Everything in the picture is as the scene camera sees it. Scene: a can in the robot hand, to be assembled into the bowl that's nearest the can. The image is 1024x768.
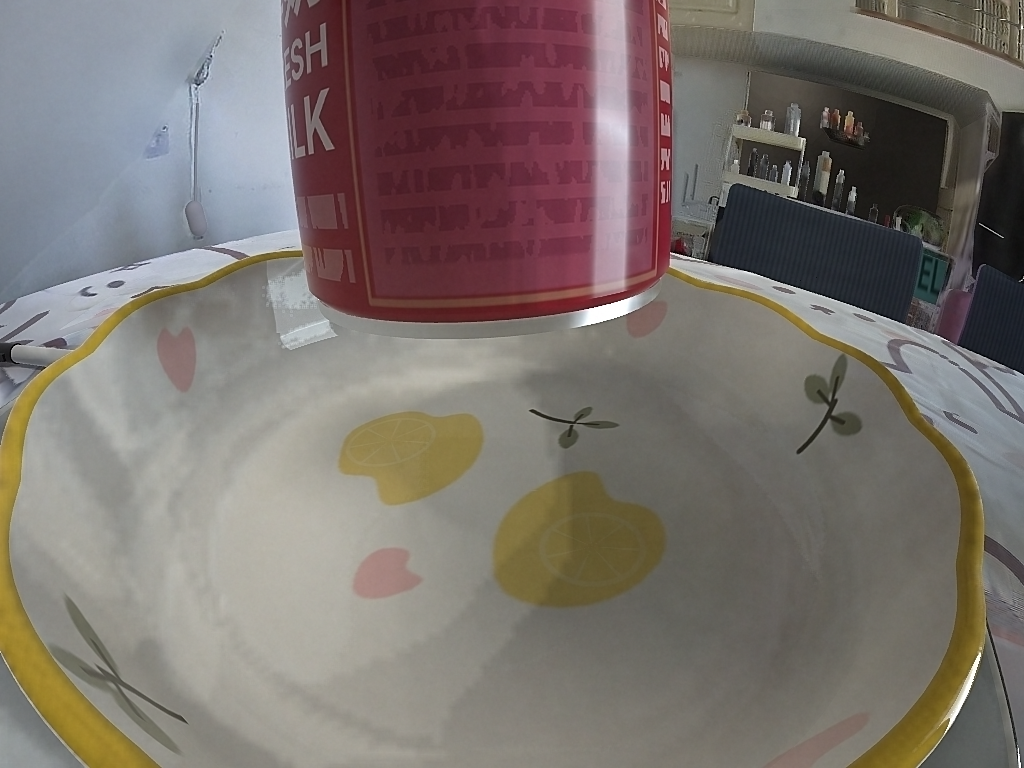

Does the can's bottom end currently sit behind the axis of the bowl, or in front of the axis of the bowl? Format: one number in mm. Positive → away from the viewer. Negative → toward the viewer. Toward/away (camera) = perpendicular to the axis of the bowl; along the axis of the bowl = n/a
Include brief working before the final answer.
Leading end at [489, 277], bowl at [501, 329]
Gap along the axis ≈ 4.7 mm
Pushed straight in, it lands at [487, 301]
Its miss has a component of 26.9 px away from the viewer
Scale that way ≈ 1.84 px/mm
Offset = 26.9 / 1.84 = 14.6 mm
Answer: 14.6
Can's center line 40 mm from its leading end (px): [476, 58]
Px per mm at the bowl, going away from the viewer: 2.2
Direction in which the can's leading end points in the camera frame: [0.04, 0.89, 0.45]
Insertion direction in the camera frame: [-0.09, 0.89, 0.45]
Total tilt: 7°
